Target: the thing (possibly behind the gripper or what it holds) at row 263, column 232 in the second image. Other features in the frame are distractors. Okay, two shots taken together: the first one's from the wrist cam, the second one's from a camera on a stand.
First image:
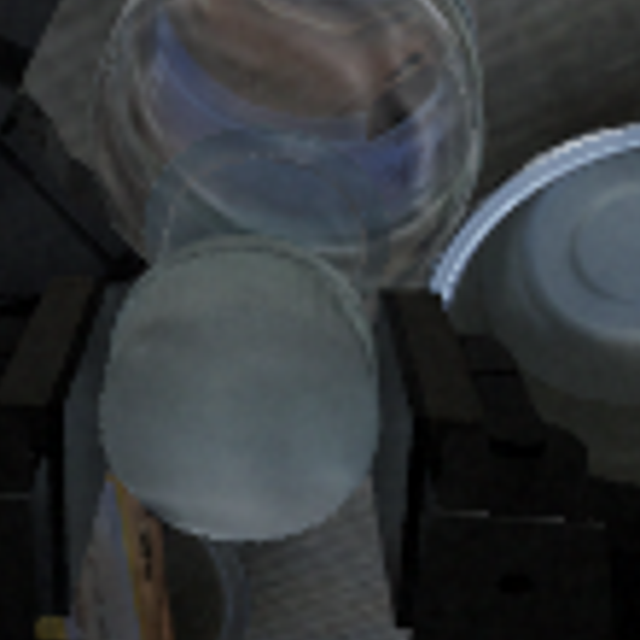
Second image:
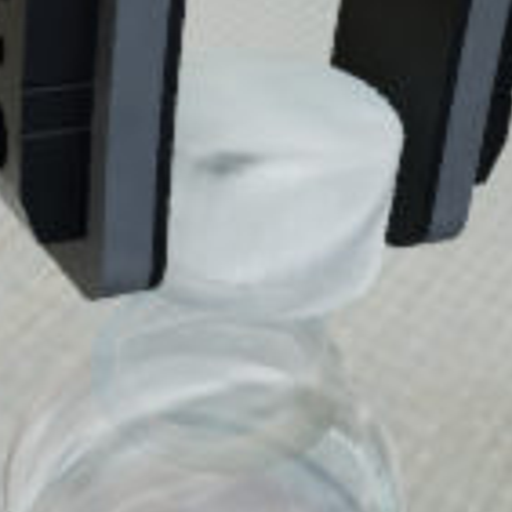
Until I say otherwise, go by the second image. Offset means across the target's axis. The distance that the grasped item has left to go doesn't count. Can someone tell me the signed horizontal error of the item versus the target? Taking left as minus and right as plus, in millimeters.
+0.7 mm
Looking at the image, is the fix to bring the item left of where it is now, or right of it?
The fix is to bring it left.
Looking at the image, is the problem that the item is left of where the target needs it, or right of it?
It's right of it.
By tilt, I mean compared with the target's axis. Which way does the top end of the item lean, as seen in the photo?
Left
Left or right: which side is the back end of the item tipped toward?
Left
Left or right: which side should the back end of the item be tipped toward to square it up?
Right
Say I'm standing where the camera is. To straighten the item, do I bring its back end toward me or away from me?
Toward
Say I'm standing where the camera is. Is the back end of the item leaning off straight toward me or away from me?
Away
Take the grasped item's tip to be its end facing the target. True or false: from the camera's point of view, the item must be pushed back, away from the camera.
True
